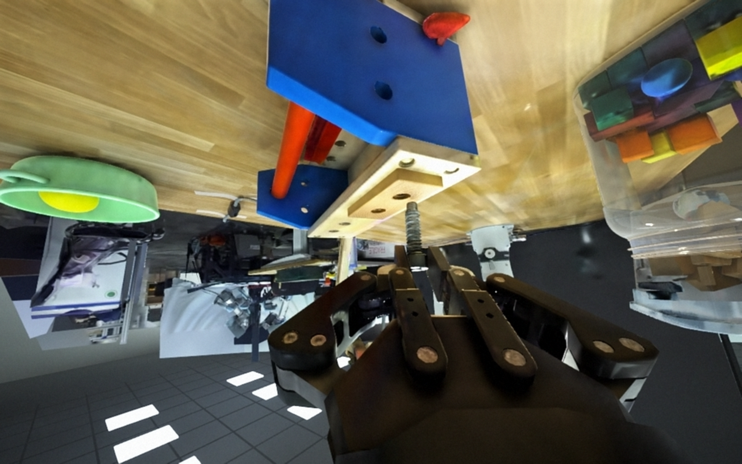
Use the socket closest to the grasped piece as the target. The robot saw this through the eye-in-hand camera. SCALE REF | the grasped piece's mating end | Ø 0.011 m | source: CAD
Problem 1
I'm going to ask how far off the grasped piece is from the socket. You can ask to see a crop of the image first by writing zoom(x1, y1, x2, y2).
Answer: zoom(360, 170, 460, 270)
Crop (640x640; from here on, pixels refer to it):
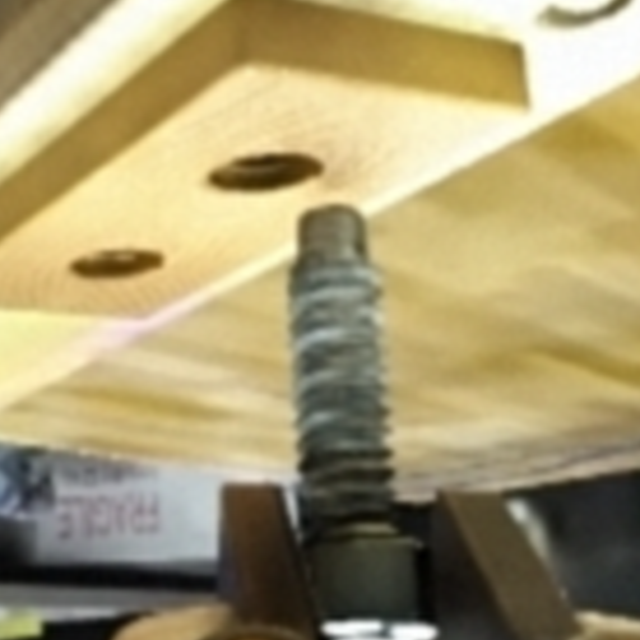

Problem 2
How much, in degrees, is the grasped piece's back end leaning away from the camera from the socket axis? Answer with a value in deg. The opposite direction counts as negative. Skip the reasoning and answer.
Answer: -5

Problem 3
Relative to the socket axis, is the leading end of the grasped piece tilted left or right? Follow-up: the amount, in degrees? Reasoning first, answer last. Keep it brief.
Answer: Leading end at [330, 215]
50 mm back along its center line: [355, 628]
If it were straight, that would be at [376, 631]
The difference has a component of 21.1 px left
At about 8.99 px/mm, that's 21.1 / 8.99 = 2.3 mm
Its back end leans asin(2.3 / 50) = 3° that way, so its leading end points right
Answer: right, 3 degrees

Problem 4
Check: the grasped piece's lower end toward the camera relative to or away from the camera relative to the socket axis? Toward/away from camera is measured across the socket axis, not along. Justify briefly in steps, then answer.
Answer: Leading end at [330, 215], socket at [265, 174]
Gap along the axis ≈ 4.7 mm
Pushed straight in, it lands at [325, 179]
Its miss has a component of 12.2 px away from the camera
Scale that way ≈ 2.8 px/mm
Offset = 12.2 / 2.8 = 4.4 mm
Answer: away

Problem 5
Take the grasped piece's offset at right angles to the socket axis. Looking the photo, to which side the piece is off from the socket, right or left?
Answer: Right
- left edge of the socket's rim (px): [208, 181]
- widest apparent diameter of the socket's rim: 114 px
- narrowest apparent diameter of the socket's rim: 39 px
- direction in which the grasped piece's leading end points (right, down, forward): [-0.01, -0.96, 0.29]
